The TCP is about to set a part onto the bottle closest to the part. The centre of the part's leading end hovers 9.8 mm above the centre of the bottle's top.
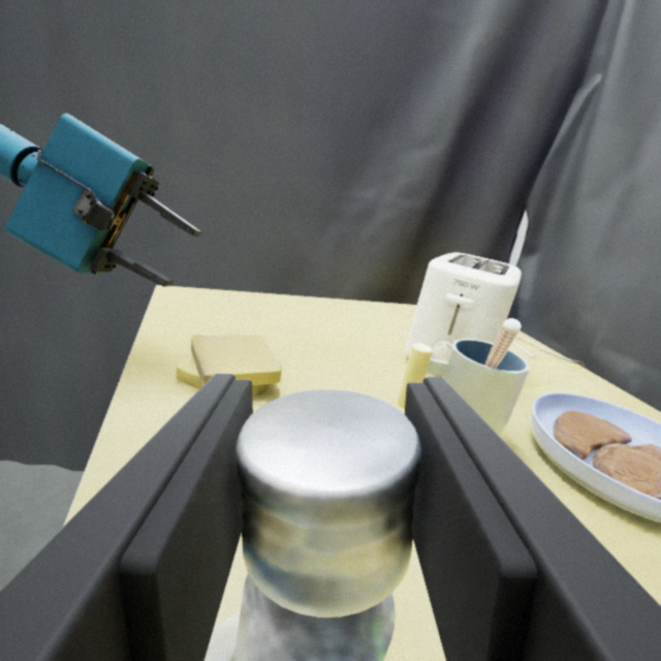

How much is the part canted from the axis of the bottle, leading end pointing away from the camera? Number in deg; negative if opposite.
-3
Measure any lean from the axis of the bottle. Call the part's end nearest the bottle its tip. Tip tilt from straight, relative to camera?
3° toward the camera.
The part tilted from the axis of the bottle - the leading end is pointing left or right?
right
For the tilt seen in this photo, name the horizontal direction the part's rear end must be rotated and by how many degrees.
Right, 9°
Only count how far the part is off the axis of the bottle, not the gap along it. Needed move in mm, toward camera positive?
3 mm
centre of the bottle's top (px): (320, 594)
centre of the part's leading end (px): (327, 539)
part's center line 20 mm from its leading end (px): (328, 440)
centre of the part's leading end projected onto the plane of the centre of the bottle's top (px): (318, 577)
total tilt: 10 degrees
